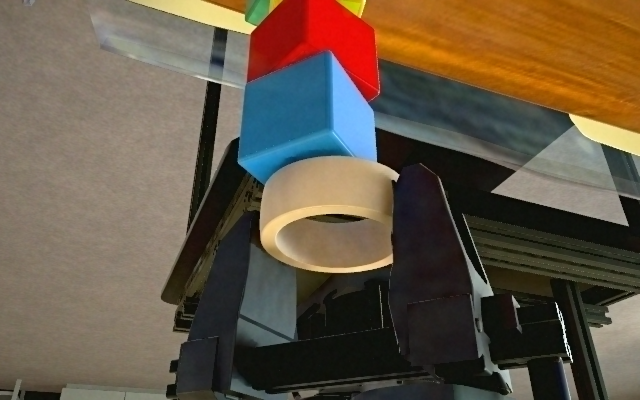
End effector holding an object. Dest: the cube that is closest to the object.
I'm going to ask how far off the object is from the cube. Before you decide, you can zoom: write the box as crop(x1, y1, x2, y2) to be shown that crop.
crop(180, 10, 460, 290)
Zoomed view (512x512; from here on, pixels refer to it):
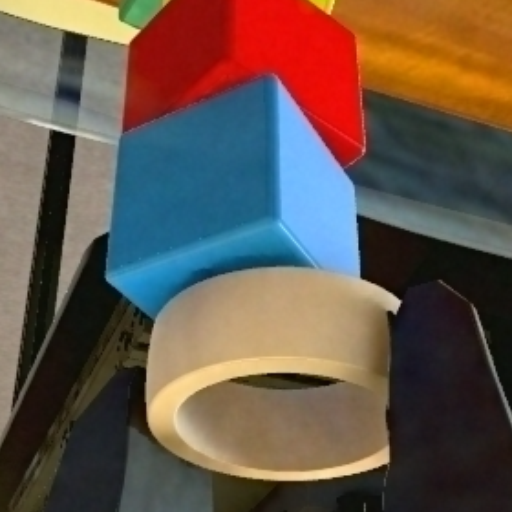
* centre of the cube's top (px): (238, 305)
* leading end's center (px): (285, 340)
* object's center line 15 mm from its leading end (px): (286, 427)
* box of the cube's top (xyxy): [99, 220, 367, 372]
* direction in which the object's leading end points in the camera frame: [0.01, -0.86, 0.51]
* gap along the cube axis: 2.7 mm
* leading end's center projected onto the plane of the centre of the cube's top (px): (285, 325)
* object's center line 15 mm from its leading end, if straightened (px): (288, 427)
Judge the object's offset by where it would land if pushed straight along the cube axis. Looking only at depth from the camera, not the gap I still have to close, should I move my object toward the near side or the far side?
Toward the near side.
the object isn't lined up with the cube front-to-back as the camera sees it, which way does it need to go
forward, toward the camera
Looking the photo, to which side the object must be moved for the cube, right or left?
Left
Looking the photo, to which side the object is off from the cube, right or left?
Right
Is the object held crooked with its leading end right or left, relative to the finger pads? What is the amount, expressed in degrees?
right, 0.1 degrees
